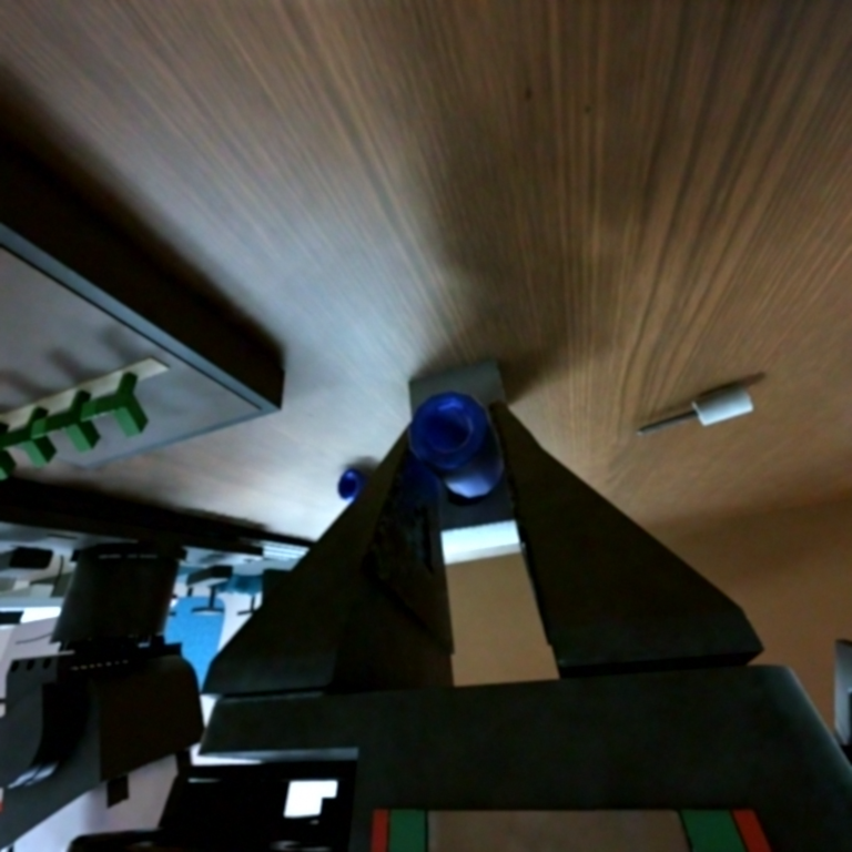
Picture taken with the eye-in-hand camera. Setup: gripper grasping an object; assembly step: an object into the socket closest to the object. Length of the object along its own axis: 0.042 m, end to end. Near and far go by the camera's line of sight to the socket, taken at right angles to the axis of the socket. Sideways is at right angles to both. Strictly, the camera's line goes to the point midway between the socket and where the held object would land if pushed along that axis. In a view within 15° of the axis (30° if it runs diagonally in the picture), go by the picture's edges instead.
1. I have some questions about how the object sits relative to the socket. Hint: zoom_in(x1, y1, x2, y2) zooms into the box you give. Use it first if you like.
zoom_in(390, 370, 560, 540)
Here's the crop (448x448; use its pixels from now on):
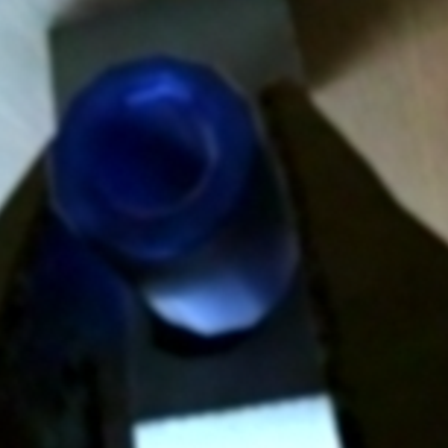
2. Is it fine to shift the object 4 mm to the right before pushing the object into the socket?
Not yet. That move goes the wrong way. Tilt the object's rear end 3 degrees to the right and 5 degrees further from the camera, pivoting on its leading end. Shift the object 4 mm to the left. Then guide it straight in.
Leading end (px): (216, 252)
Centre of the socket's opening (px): (193, 277)
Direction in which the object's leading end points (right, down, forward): [0.28, 0.35, 0.90]
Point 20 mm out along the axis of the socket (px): (165, 226)
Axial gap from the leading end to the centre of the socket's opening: 4 mm
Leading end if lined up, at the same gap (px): (189, 269)
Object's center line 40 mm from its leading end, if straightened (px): (157, 121)
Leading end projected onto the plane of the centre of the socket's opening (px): (220, 261)
